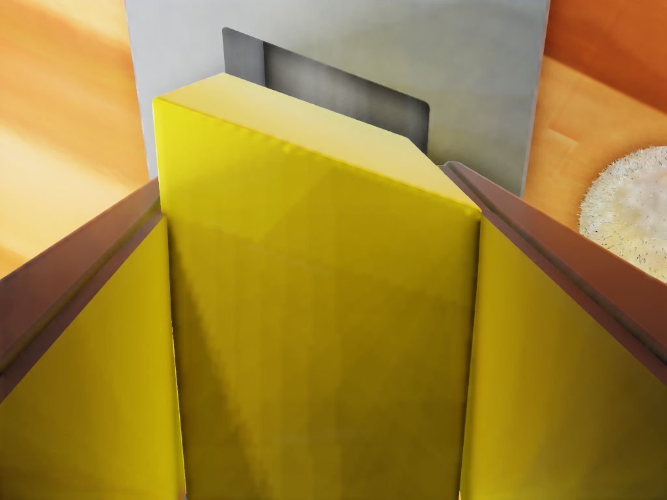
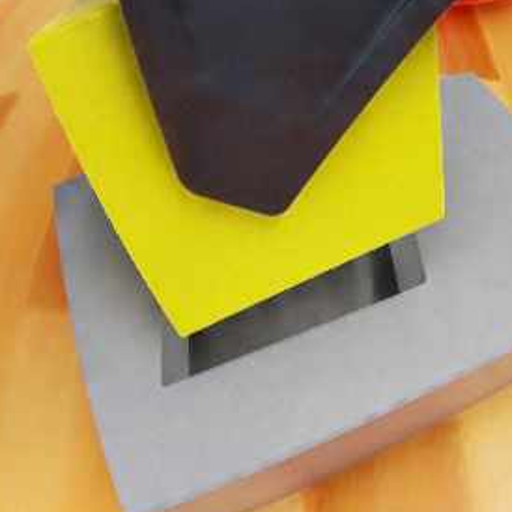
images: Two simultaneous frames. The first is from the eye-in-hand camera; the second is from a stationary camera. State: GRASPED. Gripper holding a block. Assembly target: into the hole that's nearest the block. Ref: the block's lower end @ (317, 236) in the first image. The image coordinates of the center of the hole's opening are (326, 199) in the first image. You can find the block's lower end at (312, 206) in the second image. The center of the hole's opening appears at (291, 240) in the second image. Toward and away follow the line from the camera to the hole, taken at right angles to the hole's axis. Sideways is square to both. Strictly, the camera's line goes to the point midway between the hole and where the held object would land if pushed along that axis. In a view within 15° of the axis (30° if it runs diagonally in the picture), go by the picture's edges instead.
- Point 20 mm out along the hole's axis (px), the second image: (288, 146)
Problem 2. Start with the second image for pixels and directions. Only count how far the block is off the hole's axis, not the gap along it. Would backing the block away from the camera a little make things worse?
Yes
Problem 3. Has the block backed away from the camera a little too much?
Yes
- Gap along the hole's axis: 6.5 mm
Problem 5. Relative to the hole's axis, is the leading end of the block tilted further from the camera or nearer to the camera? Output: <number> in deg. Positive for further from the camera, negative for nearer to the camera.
-11
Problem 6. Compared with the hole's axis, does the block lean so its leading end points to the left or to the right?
Right
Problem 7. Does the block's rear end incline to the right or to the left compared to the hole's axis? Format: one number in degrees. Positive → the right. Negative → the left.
-12
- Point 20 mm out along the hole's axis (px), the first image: (293, 254)
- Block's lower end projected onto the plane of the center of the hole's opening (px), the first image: (326, 219)
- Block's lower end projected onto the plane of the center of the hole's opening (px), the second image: (311, 233)
